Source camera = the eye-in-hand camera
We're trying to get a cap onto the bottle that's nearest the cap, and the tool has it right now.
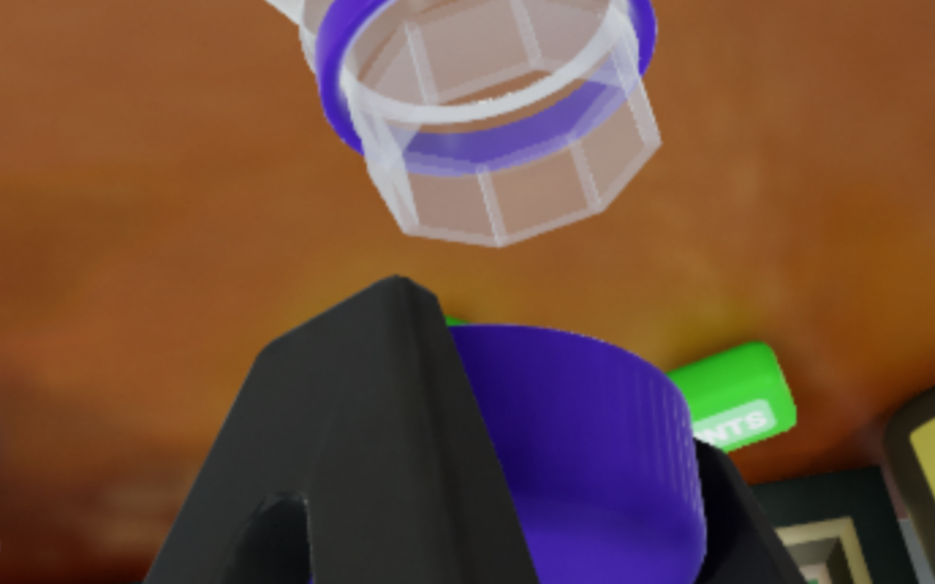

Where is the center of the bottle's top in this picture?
(518, 159)

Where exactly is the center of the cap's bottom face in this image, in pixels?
(485, 429)

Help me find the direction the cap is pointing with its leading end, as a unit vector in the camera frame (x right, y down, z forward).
[-0.02, -0.77, 0.64]

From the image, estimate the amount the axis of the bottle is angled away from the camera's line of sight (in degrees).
54

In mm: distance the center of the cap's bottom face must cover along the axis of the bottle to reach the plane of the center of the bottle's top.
22.8 mm

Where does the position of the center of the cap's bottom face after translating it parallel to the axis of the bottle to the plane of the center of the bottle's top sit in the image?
(425, 181)

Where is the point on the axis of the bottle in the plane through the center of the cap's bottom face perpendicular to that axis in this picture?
(589, 404)

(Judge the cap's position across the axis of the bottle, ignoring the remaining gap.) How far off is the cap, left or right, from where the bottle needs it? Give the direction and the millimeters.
7.7 mm left

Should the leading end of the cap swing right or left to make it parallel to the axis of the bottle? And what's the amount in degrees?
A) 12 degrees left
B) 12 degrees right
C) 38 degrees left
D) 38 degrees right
A

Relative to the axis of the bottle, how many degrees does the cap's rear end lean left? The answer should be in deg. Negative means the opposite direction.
12

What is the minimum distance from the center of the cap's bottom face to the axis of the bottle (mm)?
7.7
